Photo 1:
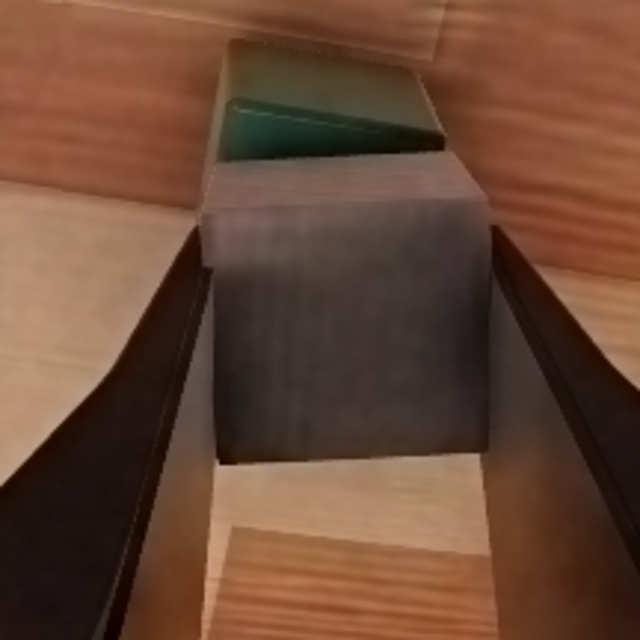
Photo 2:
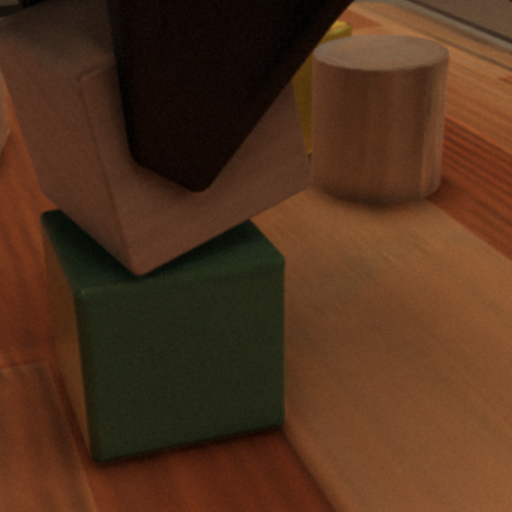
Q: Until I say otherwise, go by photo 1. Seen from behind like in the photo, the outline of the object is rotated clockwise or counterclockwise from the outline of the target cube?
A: counterclockwise
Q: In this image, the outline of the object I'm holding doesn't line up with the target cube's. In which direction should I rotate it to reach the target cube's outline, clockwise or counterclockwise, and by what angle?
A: Clockwise, 13°.
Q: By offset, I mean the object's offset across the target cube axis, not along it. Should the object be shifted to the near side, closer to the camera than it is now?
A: Yes
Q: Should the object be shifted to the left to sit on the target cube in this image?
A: Yes
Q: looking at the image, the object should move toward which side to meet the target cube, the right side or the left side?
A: the left side
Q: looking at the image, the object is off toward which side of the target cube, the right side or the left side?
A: the right side
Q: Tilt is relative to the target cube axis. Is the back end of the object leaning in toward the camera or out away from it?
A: toward
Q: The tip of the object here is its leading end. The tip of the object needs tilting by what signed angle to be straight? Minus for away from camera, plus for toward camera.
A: +12°
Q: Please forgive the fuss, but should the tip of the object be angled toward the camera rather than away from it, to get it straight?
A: Yes
